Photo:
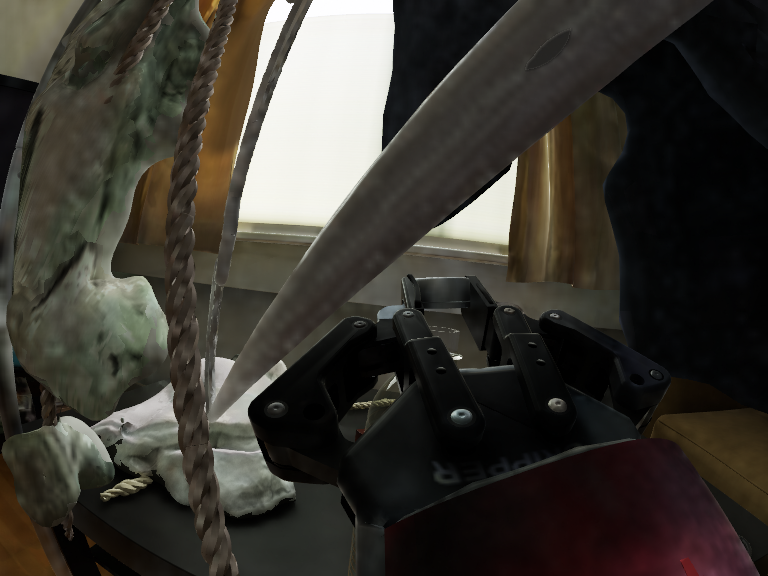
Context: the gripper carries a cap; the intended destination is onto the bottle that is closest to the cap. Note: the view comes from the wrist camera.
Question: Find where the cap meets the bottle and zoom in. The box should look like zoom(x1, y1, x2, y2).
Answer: zoom(380, 270, 490, 380)
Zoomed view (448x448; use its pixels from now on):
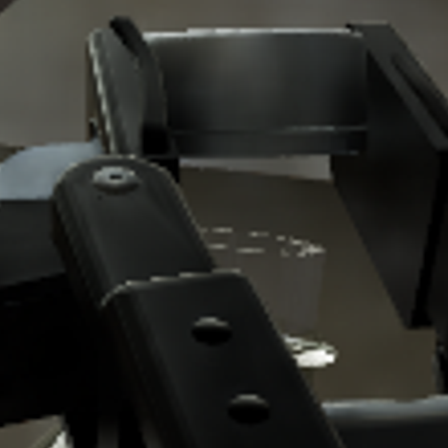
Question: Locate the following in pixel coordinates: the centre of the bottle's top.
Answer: (237, 239)
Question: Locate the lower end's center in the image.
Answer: (251, 150)
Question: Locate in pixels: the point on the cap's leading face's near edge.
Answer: (250, 158)
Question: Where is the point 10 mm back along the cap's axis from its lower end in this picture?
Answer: (250, 67)
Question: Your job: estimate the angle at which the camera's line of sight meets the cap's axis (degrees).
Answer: 87 deg
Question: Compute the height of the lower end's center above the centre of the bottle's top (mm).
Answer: 12 mm
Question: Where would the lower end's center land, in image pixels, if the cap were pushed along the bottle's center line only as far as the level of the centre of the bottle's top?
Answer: (238, 251)
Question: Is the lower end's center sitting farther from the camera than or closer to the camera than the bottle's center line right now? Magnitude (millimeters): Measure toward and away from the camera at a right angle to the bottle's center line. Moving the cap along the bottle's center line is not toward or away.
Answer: Can't tell exactly from this view: probably between 23 mm closer and 3 mm closer. I'd look again from closer, or from another side.
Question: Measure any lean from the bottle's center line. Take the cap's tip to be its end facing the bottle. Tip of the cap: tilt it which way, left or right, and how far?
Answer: 8° to the left
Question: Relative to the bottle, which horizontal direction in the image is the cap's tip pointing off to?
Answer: Right
